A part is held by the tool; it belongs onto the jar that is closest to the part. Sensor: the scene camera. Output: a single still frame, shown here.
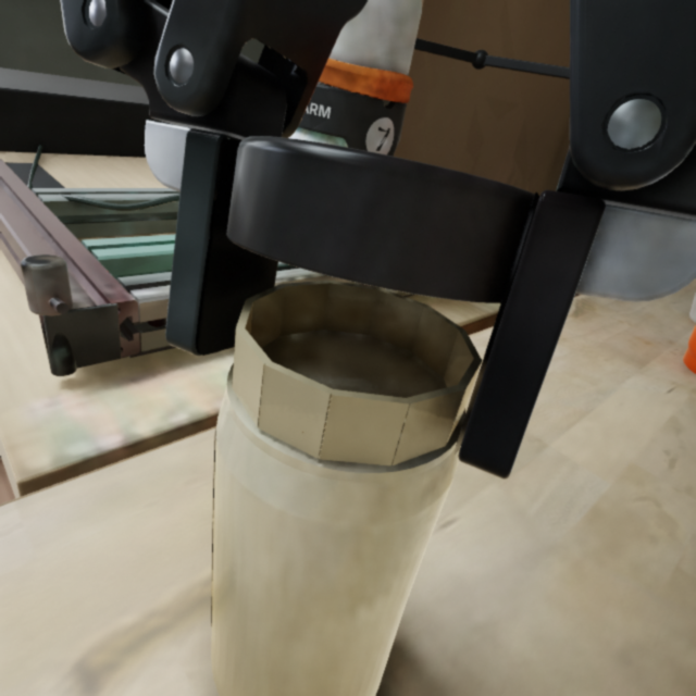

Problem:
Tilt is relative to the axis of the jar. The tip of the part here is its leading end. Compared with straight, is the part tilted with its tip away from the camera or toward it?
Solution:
It's tilted with its tip toward the camera.
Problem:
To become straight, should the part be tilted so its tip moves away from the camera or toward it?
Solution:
It should be tilted so its tip moves away from the camera.
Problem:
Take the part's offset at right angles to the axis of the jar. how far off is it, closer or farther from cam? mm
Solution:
farther, 2.1 mm
